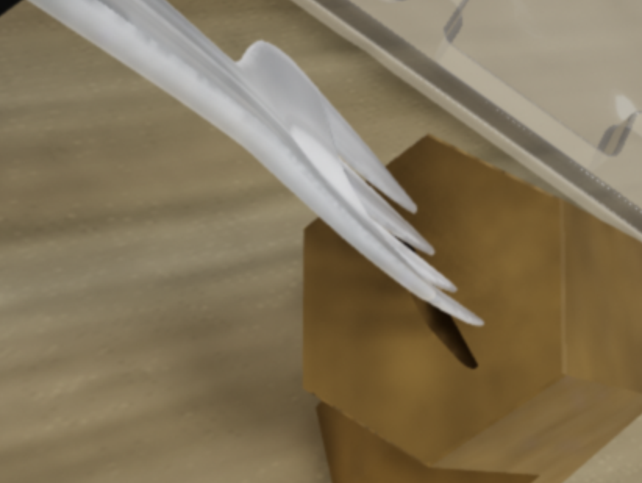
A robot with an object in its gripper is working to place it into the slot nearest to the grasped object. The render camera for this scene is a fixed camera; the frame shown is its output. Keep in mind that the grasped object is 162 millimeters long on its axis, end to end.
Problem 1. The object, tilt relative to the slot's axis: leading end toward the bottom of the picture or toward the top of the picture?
down

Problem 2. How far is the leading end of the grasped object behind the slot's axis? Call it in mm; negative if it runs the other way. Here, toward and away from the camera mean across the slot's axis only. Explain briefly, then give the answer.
Leading end at (445, 268), slot at (426, 297)
Gap along the axis ≈ 3.3 mm
Pushed straight in, it lands at (456, 272)
Its miss has a component of 21.0 px toward the viewer
Scale that way ≈ 6.96 px/mm
Offset = 21.0 / 6.96 = 3.0 mm
Answer: -3.0

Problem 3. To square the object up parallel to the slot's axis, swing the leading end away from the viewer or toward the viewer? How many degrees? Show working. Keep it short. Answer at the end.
Leading end at (445, 268)
50 mm back along its center line: (317, 163)
If it were straight, that would be at (213, 186)
The difference has a component of 84.2 px toward the viewer
At about 8.85 px/mm, that's 84.2 / 8.85 = 9.5 mm
Its tail end leans asin(9.5 / 50) = 11° that way, so its leading end points away from the viewer
Answer: toward, 11 degrees

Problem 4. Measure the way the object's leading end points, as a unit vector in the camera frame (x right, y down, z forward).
[0.25, 0.14, 0.96]
